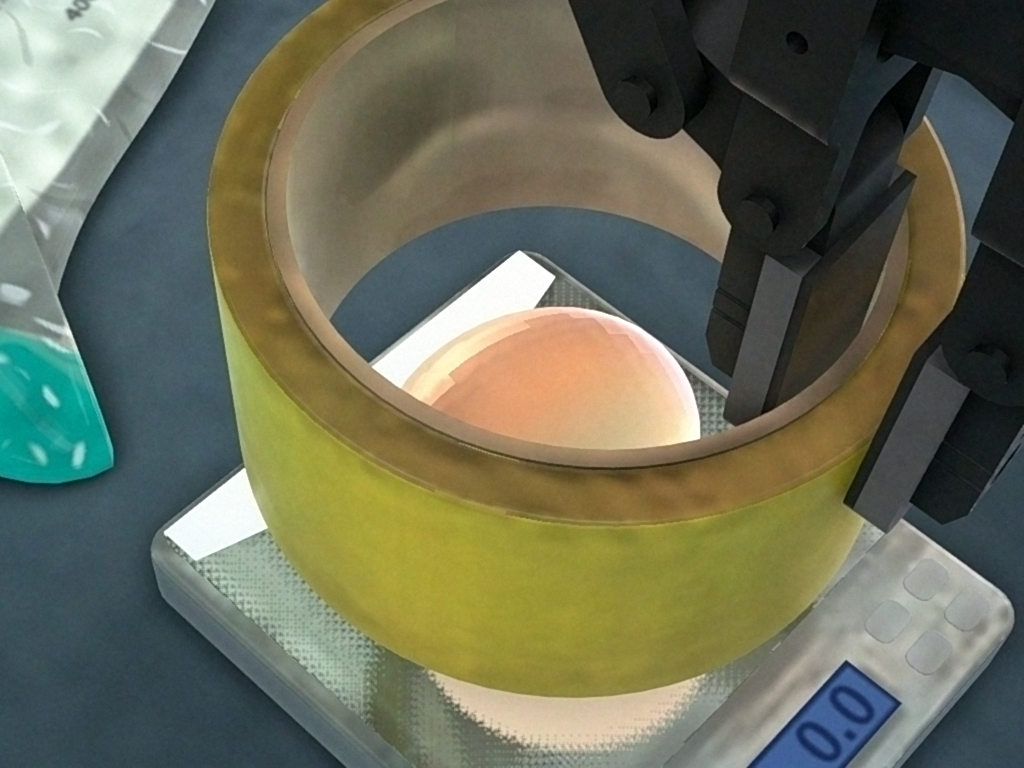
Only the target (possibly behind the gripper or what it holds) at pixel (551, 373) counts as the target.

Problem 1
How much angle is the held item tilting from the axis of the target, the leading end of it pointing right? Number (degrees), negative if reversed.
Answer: 0
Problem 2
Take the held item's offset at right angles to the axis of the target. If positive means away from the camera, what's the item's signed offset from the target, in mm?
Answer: -6.1 mm
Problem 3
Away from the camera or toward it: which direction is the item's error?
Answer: Toward the camera.
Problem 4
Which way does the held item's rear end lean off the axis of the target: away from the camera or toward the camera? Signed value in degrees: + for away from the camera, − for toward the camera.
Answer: -1
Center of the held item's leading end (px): (560, 402)
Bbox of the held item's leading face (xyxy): [241, 161, 876, 699]
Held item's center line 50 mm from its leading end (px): (588, 202)
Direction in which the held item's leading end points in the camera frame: [-0.05, 0.55, 0.83]
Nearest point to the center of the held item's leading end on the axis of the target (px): (552, 369)
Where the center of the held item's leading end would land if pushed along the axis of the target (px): (559, 405)
